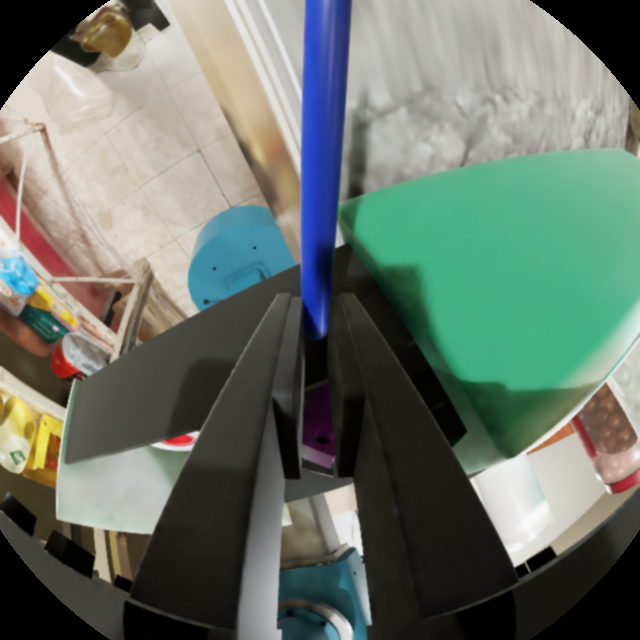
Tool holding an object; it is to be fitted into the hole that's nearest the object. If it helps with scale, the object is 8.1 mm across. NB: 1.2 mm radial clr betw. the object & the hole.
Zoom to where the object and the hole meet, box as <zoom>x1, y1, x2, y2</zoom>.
<zoom>150, 230, 440, 520</zoom>
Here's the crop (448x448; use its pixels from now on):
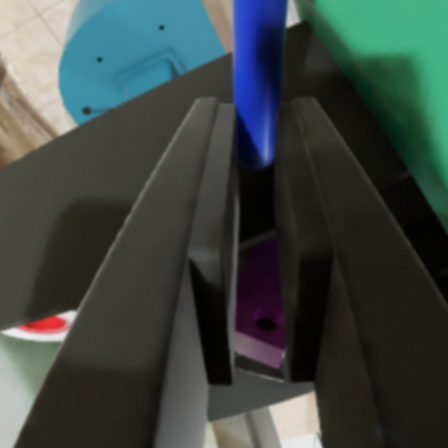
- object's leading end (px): (254, 159)
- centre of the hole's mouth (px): (267, 317)
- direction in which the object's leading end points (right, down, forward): [-0.04, 0.70, 0.72]
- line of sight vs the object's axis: 41°
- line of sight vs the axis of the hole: 19°
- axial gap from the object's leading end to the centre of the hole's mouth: 0.088 m
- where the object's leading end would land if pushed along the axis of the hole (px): (249, 310)

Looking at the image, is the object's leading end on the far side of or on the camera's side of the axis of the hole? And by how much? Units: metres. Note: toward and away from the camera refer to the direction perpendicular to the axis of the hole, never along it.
0.002 m to the far side

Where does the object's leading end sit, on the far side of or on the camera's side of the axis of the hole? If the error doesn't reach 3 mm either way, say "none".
none
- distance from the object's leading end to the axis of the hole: 0.007 m
